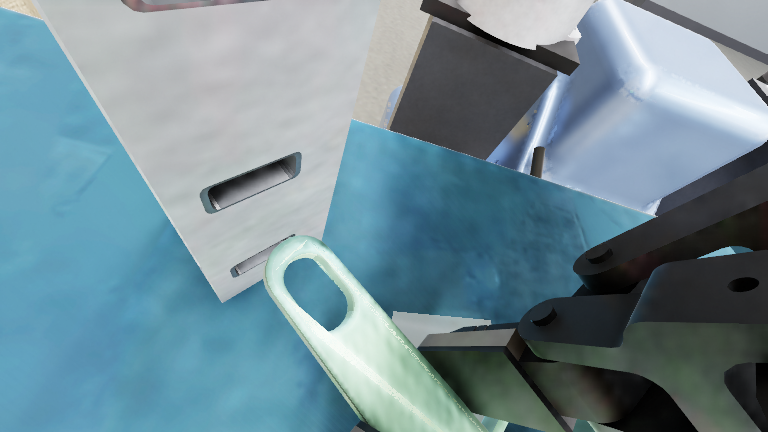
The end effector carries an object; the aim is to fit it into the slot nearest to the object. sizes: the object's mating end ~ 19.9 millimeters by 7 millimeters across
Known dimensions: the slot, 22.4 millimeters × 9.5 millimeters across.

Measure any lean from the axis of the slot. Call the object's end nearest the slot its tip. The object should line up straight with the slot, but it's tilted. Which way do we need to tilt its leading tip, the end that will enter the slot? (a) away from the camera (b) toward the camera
a

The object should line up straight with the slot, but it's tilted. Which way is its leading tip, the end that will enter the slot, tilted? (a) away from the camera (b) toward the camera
b

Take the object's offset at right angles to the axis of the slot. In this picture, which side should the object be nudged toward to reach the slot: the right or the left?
It should be nudged toward the right.

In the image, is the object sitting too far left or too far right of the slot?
Left

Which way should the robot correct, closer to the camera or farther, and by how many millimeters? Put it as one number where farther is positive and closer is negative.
-10.1 mm
